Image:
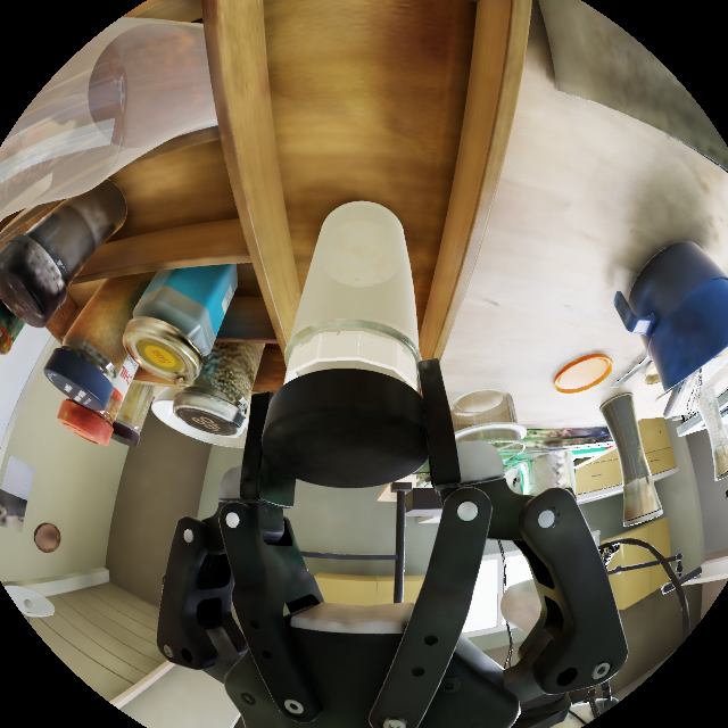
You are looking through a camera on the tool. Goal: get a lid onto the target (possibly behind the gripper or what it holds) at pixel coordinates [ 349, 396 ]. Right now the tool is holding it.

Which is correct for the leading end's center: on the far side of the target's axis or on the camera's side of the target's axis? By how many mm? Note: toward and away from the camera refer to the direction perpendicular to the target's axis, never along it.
Far side, 1.0 mm
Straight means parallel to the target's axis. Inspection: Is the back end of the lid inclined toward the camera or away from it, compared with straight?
The back end is inclined 11.9° toward the camera.
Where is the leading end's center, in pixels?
[347, 422]
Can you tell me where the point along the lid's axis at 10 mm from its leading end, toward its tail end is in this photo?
[346, 449]
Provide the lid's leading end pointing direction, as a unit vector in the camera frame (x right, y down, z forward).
[0.00, -0.70, 0.72]
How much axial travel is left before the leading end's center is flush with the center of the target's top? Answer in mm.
8.9 mm
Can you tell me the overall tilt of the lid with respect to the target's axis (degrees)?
12.0°
